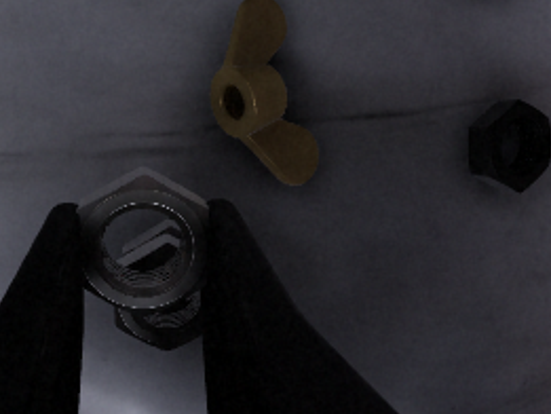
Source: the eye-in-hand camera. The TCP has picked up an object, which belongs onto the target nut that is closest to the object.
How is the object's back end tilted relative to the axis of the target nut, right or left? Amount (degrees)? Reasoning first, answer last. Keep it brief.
Leading end at (142, 232)
10 mm back along its center line: (143, 247)
If it were straight, that would be at (142, 244)
The difference has a component of 0.6 px right
At about 5.8 px/mm, that's 0.6 / 5.8 = 0.1 mm
Its back end leans asin(0.1 / 10) = 1° that way, so its leading end points left
So: Right, 1°

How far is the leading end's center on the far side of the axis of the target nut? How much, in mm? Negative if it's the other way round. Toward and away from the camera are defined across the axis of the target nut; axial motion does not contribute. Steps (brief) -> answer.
Leading end at (142, 232), target nut at (167, 300)
Gap along the axis ≈ 14.7 mm
Pushed straight on, it lands at (142, 218)
Its miss has a component of 84.1 px toward the camera
Scale that way ≈ 4.31 px/mm
Offset = 84.1 / 4.31 = 19.5 mm
So: -19.5
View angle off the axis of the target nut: 19°
